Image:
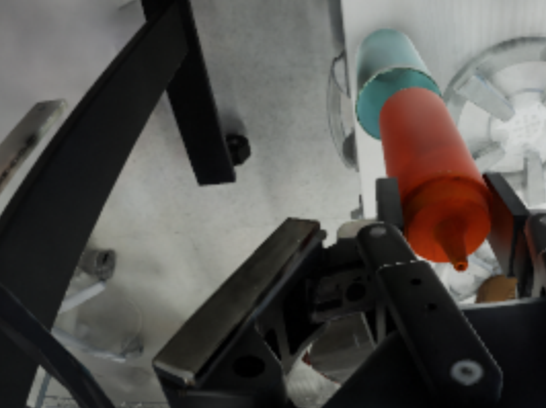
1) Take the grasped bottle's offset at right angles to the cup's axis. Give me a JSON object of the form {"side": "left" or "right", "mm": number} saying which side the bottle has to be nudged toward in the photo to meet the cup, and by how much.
{"side": "left", "mm": 5.3}
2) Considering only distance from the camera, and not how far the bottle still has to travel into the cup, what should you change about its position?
Move it farther from the camera
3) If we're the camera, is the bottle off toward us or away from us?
toward us
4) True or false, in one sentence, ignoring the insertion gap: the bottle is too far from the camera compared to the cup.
False, it is not too far from the camera.
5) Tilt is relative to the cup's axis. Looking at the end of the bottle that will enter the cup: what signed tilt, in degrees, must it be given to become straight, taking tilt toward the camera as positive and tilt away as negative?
9°
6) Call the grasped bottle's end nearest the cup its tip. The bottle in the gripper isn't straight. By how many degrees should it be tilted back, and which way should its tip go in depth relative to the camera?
9°, tip toward the camera
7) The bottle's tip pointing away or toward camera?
away
